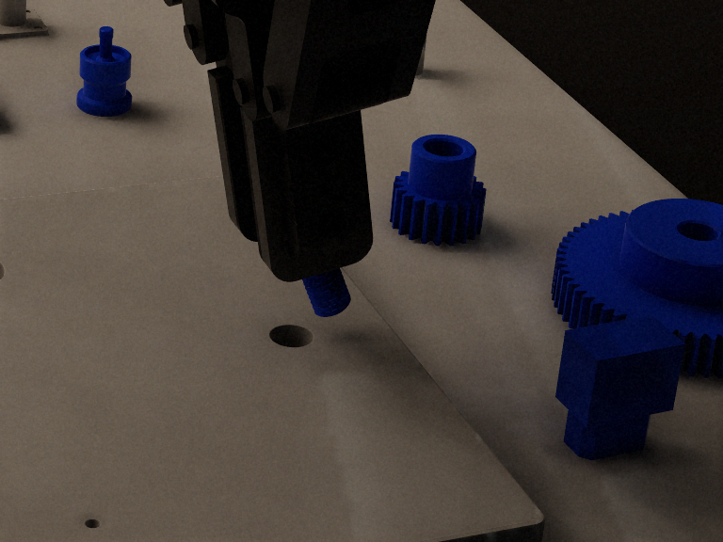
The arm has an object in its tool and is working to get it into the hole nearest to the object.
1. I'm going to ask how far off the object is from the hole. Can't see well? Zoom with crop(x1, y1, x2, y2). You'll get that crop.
crop(200, 180, 390, 370)
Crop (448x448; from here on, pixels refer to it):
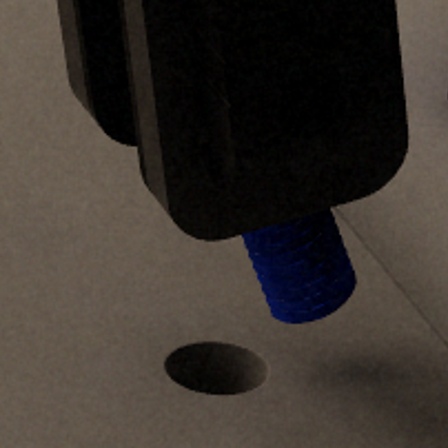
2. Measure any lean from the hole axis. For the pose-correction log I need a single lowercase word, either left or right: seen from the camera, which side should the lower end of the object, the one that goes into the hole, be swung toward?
left
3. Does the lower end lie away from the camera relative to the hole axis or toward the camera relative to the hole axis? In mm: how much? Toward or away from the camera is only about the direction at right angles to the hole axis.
Away, 3.6 mm
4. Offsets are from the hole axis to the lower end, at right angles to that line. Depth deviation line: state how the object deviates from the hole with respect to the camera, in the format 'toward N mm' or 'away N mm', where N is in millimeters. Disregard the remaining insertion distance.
away 3.6 mm
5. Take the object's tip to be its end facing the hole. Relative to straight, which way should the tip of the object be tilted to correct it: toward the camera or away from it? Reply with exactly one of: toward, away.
toward
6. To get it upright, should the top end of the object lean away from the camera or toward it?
away
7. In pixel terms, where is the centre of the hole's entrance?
x=217, y=367
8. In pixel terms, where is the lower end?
x=313, y=294
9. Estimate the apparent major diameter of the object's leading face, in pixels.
93 px
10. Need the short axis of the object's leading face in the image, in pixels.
53 px
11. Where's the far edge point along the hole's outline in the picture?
x=219, y=341
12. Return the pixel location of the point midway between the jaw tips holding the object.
x=232, y=76
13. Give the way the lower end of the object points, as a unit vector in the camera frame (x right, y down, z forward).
[0.28, 0.78, 0.56]
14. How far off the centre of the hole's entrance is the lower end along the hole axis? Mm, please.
6.1 mm
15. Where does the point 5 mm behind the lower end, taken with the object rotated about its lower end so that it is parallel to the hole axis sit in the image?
x=317, y=245
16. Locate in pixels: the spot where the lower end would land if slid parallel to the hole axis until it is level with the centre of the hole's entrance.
x=308, y=354
